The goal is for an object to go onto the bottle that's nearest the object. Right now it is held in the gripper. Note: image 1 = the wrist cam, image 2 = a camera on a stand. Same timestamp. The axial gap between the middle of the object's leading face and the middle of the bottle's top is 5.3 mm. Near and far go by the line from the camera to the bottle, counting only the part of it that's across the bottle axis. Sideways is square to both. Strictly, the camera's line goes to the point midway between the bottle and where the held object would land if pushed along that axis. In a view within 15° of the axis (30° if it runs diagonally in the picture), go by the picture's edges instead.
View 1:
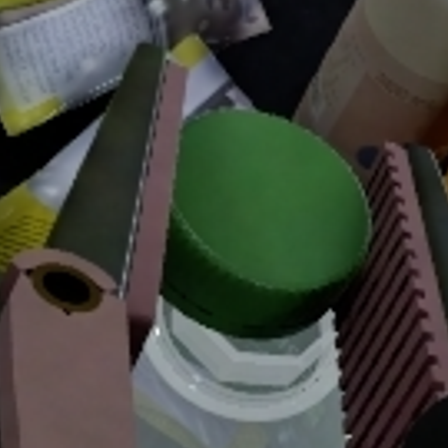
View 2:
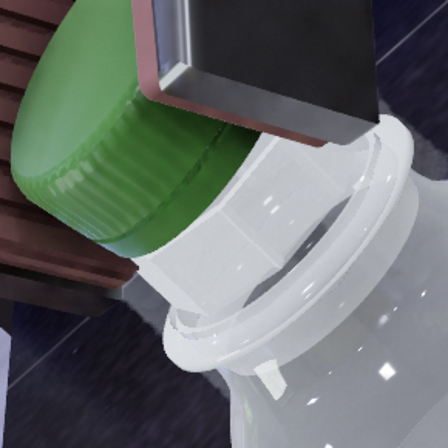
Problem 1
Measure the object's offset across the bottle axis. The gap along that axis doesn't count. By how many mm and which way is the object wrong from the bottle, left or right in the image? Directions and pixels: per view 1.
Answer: 6.3 mm left

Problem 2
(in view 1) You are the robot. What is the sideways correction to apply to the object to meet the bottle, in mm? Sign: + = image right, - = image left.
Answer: +6.3 mm

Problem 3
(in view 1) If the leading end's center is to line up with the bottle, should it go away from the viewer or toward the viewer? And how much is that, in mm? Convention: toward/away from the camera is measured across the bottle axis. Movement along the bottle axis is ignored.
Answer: toward, 0.4 mm

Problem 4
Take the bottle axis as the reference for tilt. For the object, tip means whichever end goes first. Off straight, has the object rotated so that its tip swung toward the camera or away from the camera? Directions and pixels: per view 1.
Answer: Toward the camera

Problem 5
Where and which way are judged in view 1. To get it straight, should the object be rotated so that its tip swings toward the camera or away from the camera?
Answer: Away from the camera

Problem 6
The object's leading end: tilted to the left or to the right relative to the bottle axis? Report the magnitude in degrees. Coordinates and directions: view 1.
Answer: left, 1°
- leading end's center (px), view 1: (237, 244)
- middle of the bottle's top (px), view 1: (267, 287)
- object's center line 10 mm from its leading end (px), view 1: (265, 201)
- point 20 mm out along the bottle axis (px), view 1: (310, 223)
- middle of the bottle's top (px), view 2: (208, 165)
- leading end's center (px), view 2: (201, 117)
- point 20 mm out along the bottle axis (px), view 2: (54, 16)
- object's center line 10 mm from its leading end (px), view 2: (112, 59)
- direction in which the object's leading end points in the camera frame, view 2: [0.76, 0.45, 0.47]
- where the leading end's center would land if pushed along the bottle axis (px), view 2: (242, 157)
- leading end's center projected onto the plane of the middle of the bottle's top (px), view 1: (227, 260)

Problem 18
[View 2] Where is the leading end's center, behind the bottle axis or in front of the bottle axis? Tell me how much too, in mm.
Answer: in front, 5.7 mm

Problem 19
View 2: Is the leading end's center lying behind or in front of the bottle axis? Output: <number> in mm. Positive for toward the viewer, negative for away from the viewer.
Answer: 5.7
